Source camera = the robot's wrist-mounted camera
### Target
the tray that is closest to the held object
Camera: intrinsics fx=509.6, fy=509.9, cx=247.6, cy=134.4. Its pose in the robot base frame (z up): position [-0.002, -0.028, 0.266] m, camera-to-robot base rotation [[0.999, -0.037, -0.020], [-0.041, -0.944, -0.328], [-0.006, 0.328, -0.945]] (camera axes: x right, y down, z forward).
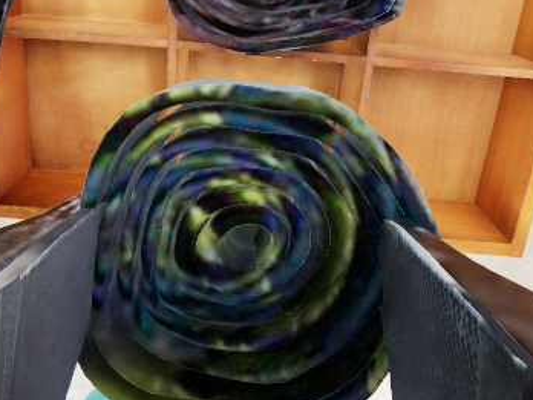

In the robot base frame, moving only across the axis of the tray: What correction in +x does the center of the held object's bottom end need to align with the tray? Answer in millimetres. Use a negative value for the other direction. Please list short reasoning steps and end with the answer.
Move right ≈ 6.5 mm, along [1.00, -0.01, 0.00]
Move away from the camera ≈ 2.5 mm, along [-0.01, -1.00, 0.00]
x: 6.5 × 1.0 + 2.5 × -0.01 = 6.5 mm
Answer: 6.5

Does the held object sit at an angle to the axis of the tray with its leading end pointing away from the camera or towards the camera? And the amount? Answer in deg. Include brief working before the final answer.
If it were straight, the held object would be seen about 26° from end-on
It's seen about 15° from end-on
Its rear end leans 26 - 15 = 11° towards the camera, so its leading end points away from the camera
Answer: 11 degrees away

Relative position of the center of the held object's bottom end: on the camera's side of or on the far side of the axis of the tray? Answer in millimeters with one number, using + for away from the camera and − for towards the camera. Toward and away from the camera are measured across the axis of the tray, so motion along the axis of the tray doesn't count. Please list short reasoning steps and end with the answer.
Leading end at (247, 196), tray at (263, 145)
Gap along the axis ≈ 56.5 mm
Pushed straight in, it lands at (248, 140)
Its miss has a component of 5.3 px towards the camera
Scale that way ≈ 2.08 px/mm
Offset = 5.3 / 2.08 = 2.5 mm
Answer: -2.5

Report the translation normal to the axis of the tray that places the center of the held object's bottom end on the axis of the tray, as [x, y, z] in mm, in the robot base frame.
[6.5, -2.6, 0.0]

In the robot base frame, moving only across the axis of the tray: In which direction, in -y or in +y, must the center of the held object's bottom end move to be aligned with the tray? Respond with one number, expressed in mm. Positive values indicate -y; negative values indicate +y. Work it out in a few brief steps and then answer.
Move right ≈ 6.5 mm, along [1.00, -0.01, 0.00]
Move away from the camera ≈ 2.5 mm, along [-0.01, -1.00, 0.00]
y: 6.5 × -0.01 + 2.5 × -1.0 = -2.6 mm
Answer: 2.6

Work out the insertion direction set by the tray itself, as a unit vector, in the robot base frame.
[0.00, 0.00, -1.00]

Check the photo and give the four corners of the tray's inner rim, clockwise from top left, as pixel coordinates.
(176, 48), (365, 63), (339, 231), (171, 219)

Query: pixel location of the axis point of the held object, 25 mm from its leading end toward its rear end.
(247, 217)

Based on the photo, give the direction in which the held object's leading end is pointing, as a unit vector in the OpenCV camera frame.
[0.01, -0.14, 0.99]

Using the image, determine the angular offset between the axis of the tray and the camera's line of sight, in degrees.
20

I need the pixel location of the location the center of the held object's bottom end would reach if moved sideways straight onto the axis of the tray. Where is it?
(266, 202)

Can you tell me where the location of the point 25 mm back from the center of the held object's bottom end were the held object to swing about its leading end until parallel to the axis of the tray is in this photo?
(247, 232)
